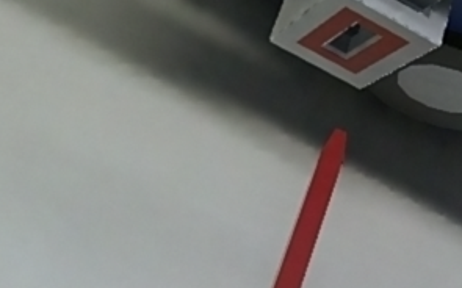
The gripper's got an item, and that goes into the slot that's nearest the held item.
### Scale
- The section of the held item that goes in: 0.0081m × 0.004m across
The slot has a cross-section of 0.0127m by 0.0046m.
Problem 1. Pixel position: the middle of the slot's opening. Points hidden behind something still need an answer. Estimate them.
[351, 42]
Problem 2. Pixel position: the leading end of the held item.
[338, 135]
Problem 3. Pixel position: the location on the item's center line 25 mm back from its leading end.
[289, 275]
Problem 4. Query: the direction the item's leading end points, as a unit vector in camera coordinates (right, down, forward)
[0.32, -0.80, 0.51]
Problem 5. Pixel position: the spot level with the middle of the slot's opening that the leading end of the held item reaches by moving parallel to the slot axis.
[370, 42]
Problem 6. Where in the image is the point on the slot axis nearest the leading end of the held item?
[318, 134]
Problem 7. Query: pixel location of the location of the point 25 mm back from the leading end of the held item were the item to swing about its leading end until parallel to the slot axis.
[290, 274]
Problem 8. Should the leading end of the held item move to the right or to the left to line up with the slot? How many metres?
Left, 0.0034 m
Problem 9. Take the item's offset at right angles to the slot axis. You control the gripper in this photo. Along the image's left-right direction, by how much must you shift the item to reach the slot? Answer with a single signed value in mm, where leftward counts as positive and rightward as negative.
+3.4 mm
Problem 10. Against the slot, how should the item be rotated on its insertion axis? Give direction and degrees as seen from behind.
Clockwise 18°
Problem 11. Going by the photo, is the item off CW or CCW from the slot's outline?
It's off 18° CCW.
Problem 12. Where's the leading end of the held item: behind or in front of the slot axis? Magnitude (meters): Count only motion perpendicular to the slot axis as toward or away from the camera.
In front, 0.0026 m
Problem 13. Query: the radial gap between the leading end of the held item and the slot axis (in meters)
0.0043 m
